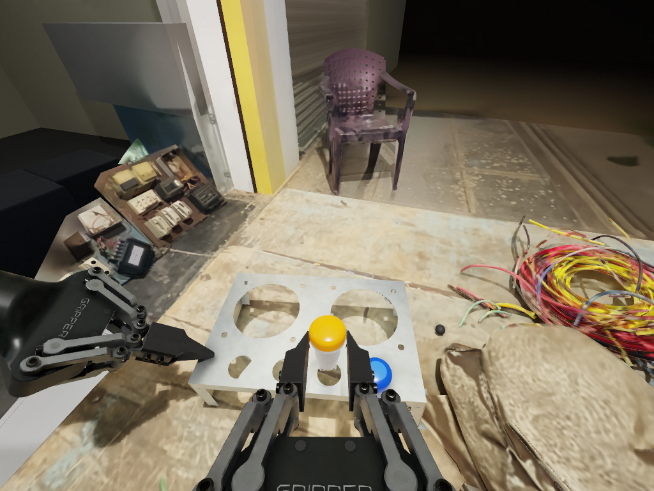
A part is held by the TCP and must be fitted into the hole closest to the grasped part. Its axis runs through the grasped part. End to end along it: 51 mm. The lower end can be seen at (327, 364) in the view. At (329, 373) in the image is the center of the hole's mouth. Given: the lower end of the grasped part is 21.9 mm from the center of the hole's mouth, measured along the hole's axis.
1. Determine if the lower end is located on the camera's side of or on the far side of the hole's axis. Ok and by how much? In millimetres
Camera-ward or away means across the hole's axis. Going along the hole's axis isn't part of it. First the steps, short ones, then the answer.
Lower end at (327, 364), hole at (329, 373)
Gap along the axis ≈ 21.9 mm
Pushed straight in, it lands at (327, 376)
Its miss has a component of 3.0 px towards the camera
Scale that way ≈ 1.14 px/mm
Offset = 3.0 / 1.14 = 2.6 mm
=> 2.6 mm to the camera's side
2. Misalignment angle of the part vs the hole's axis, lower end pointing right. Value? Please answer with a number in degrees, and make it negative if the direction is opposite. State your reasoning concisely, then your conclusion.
Lower end at (327, 364)
50 mm back along its center line: (327, 327)
If it were straight, that would be at (326, 331)
The difference has a component of 0.6 px right
At about 1.39 px/mm, that's 0.6 / 1.39 = 0.4 mm
Its back end leans asin(0.4 / 50) = 0° that way
=> 0
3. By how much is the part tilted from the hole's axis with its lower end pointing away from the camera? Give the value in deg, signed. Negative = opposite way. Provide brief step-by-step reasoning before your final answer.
If it were straight, the part would be seen about 26° from end-on
It's seen about 30° from end-on
Its back end leans 30 - 26 = 4° away from the camera, so its lower end points towards the camera
=> -4
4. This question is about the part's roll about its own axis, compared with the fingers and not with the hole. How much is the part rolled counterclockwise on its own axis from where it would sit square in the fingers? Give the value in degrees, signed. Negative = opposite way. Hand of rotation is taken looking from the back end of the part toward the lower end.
5
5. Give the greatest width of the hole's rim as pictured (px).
24
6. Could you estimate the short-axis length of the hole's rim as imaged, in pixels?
24
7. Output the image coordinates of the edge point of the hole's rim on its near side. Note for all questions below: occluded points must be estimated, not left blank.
(329, 386)
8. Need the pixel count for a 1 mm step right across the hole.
1.1
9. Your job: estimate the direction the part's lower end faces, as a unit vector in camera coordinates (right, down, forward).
[0.00, 0.80, 0.60]
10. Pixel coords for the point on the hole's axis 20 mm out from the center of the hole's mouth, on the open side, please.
(329, 362)
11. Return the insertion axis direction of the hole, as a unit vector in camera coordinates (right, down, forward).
[0.01, 0.76, 0.65]
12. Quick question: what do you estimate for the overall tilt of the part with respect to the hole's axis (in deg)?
4
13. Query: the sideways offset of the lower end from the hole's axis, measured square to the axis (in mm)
3.1
